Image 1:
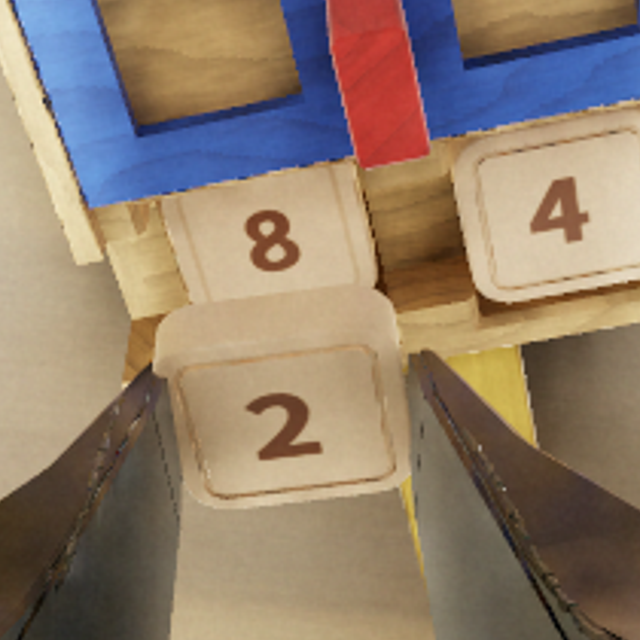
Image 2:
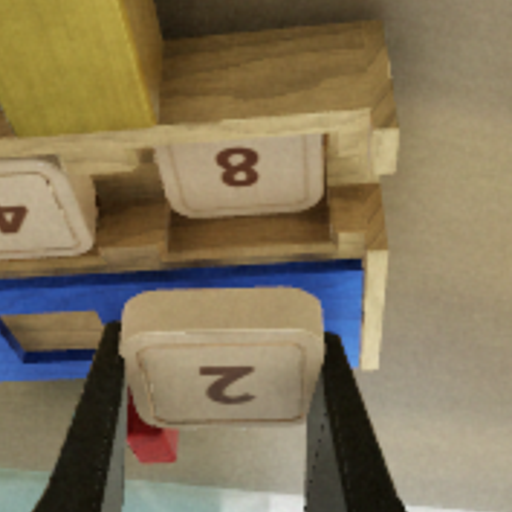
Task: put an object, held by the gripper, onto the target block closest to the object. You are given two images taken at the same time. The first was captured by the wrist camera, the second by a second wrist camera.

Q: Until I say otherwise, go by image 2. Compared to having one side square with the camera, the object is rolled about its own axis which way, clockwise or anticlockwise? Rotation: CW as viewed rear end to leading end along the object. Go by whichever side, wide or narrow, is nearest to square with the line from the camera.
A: anticlockwise

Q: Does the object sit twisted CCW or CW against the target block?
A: It sits twisted 4° CW.

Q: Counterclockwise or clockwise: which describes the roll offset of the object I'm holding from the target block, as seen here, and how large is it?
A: Clockwise, 4°.

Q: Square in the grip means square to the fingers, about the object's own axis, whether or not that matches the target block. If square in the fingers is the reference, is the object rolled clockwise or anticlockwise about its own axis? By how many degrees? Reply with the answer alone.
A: anticlockwise, 7°

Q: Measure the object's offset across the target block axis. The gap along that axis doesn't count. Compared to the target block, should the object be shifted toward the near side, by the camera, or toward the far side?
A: Toward the near side, 1.6 mm.

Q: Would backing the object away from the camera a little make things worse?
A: Yes

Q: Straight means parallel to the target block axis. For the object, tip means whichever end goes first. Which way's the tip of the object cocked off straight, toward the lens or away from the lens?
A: Away
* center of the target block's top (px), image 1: (269, 240)
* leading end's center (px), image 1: (286, 377)
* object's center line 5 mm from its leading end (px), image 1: (287, 408)
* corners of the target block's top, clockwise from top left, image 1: (146, 177), (345, 137), (385, 299), (199, 334)
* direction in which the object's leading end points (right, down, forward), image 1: [-0.02, -0.56, 0.83]
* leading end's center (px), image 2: (224, 341)
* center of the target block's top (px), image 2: (240, 168)
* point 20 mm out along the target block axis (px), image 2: (240, 269)
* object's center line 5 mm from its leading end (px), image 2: (224, 370)
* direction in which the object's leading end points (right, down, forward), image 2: [0.02, -0.77, 0.63]
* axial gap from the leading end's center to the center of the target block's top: 31.7 mm
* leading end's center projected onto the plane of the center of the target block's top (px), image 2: (225, 174)
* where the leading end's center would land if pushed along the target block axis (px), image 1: (285, 229)
